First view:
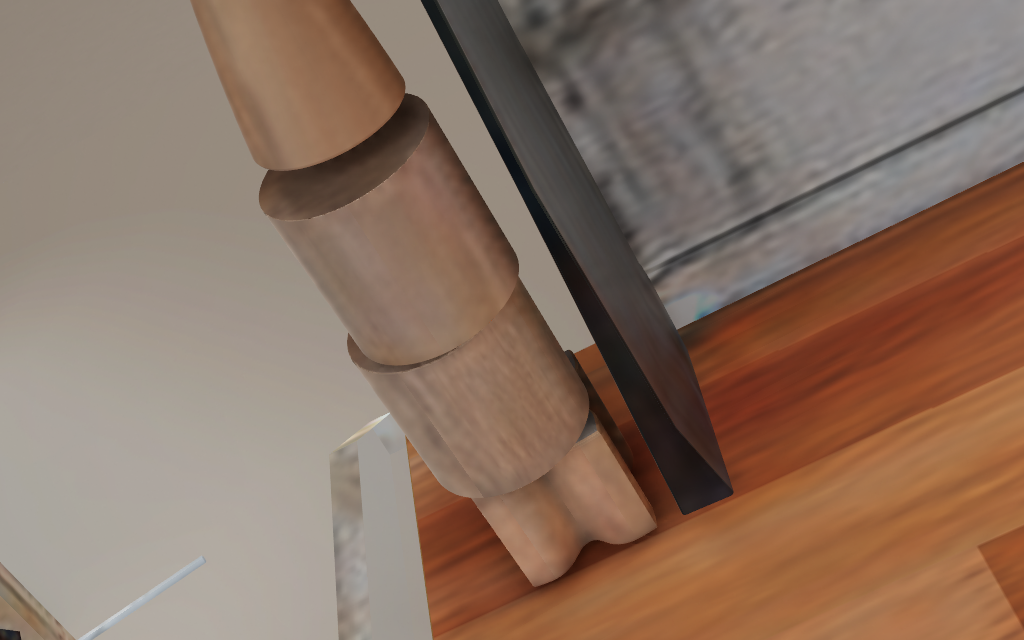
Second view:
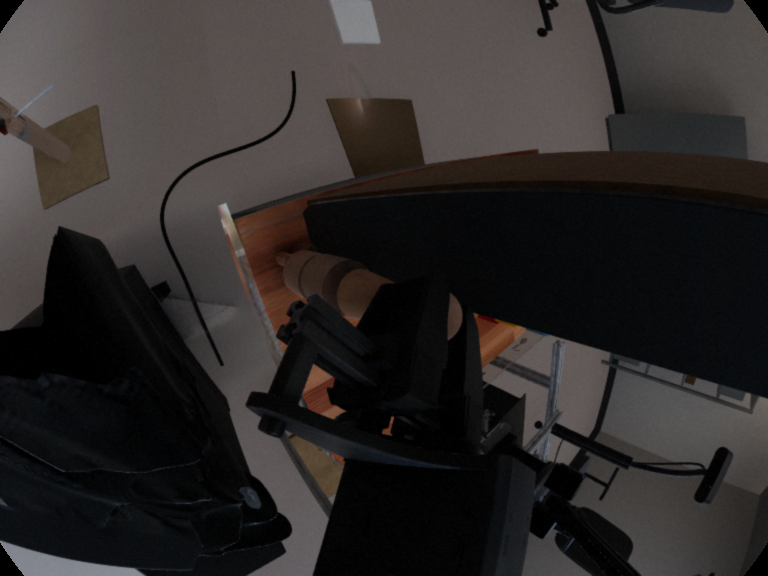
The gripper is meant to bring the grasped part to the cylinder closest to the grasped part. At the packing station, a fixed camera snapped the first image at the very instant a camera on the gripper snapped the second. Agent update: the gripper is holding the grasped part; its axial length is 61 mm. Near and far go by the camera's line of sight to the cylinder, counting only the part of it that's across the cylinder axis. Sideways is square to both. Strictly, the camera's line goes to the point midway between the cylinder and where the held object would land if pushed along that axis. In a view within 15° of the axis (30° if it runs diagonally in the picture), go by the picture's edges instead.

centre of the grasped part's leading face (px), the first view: [329, 120]
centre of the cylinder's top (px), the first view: [342, 154]
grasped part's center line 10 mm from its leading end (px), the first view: [297, 61]
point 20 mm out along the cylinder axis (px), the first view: [271, 45]
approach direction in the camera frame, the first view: [0.44, 0.70, 0.56]
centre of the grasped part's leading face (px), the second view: [358, 293]
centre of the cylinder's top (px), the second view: [348, 288]
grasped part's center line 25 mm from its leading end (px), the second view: [390, 303]
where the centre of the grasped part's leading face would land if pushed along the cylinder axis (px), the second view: [351, 291]
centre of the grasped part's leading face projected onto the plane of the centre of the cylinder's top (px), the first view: [352, 156]

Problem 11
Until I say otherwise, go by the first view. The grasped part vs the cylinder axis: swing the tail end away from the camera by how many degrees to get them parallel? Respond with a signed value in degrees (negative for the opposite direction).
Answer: -0.4

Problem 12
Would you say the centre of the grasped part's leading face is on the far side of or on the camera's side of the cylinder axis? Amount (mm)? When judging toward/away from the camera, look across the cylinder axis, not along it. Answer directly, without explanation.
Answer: 2.3 mm to the camera's side

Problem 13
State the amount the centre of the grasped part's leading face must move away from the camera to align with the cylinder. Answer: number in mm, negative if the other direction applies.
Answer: +2.3

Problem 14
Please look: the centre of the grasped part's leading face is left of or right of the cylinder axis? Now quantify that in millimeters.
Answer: 1.1 mm right

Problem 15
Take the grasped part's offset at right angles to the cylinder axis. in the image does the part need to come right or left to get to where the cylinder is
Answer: left

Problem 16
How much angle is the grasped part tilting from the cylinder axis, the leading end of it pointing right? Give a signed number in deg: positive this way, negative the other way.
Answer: -3.9

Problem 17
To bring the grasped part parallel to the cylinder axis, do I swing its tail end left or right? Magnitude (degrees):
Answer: 3.9 deg left
